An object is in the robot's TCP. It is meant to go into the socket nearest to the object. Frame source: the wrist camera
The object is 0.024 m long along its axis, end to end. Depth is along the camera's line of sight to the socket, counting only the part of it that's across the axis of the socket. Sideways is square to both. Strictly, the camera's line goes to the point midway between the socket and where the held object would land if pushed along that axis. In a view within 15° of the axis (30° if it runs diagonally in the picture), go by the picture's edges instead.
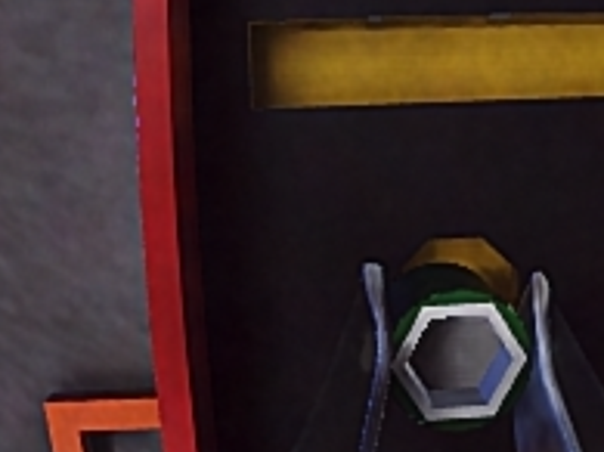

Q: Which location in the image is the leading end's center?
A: (438, 324)
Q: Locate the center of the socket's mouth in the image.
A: (456, 300)
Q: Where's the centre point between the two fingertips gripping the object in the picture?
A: (449, 296)
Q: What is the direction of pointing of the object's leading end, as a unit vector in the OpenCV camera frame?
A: [-0.12, 0.00, 0.99]
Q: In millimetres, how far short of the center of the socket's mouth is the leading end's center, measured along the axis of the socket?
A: 17 mm
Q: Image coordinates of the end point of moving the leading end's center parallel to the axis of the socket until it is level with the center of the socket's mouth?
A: (428, 302)
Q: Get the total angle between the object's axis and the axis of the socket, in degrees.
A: 0.9
